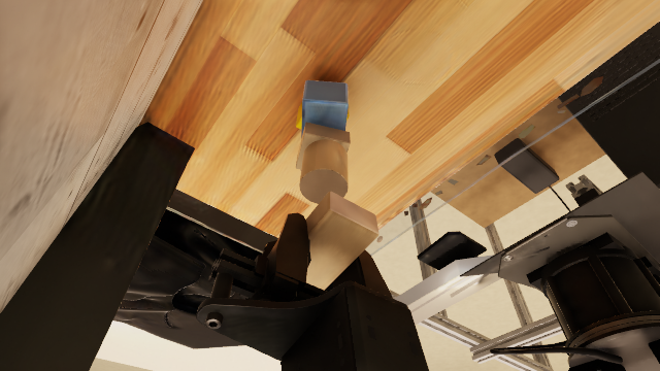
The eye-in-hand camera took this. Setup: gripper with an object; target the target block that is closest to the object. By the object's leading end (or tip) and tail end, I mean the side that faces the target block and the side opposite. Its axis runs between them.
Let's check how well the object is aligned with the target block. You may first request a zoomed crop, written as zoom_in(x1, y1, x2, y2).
zoom_in(240, 160, 400, 320)
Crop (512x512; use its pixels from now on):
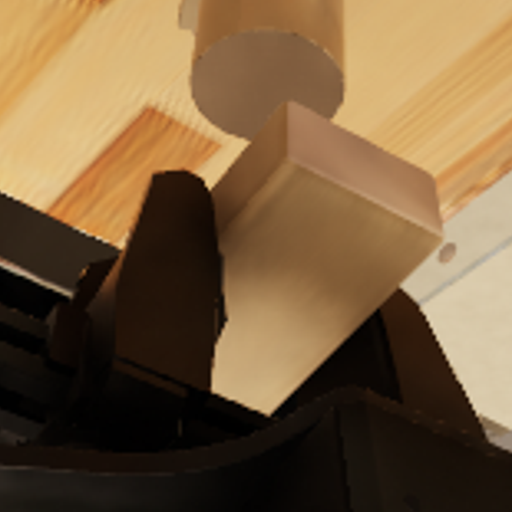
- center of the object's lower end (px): (256, 254)
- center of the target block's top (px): (267, 89)
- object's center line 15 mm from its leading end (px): (254, 322)
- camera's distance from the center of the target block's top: 22.2 cm
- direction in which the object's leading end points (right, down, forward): [0.00, -0.58, 0.81]
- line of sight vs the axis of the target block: 42.9°
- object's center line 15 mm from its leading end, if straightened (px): (252, 329)
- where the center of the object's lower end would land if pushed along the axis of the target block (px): (264, 104)
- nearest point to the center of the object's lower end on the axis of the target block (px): (259, 240)
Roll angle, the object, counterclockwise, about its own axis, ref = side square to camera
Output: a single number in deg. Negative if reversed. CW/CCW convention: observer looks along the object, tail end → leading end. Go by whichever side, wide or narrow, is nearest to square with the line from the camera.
-31.2
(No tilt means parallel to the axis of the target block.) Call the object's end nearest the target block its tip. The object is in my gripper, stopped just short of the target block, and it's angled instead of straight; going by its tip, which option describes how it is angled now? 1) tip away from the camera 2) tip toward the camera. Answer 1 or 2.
1
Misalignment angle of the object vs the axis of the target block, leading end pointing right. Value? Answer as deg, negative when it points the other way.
-0.8
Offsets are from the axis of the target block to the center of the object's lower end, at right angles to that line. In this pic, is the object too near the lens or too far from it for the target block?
Too far
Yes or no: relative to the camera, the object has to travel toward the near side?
Yes
